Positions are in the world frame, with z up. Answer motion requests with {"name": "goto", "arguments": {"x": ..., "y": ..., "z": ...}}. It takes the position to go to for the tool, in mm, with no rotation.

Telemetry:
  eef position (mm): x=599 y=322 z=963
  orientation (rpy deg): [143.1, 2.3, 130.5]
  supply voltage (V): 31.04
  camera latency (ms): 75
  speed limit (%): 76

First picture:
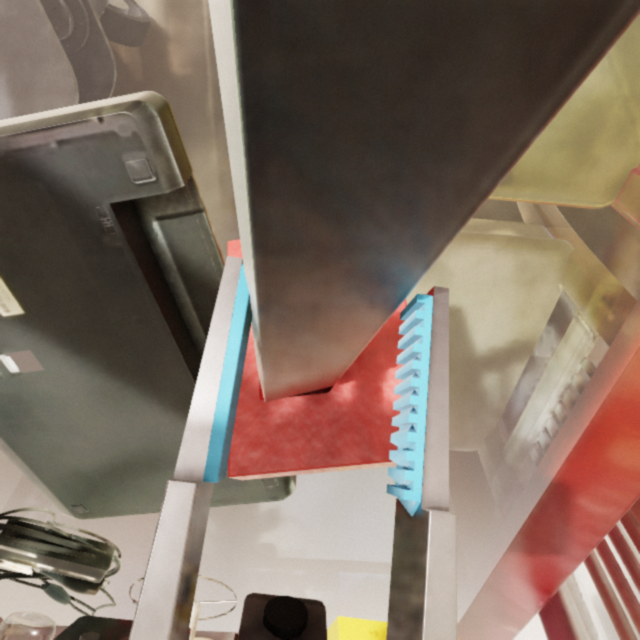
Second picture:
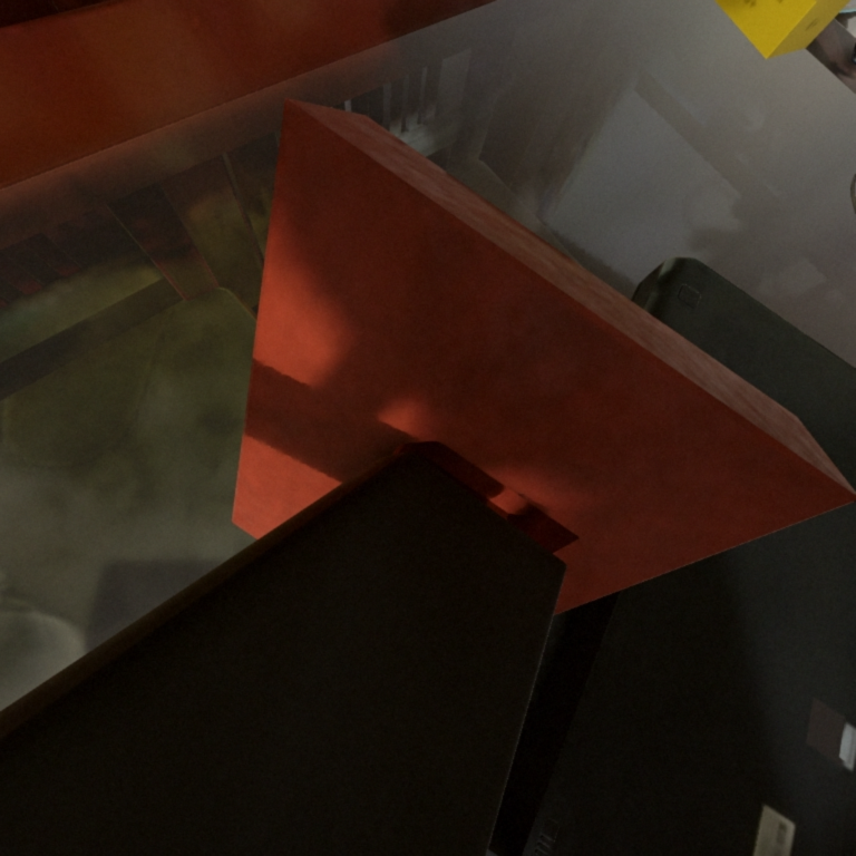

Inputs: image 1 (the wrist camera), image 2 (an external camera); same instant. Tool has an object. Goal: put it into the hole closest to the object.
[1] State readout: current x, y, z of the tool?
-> x=599 y=322 z=963
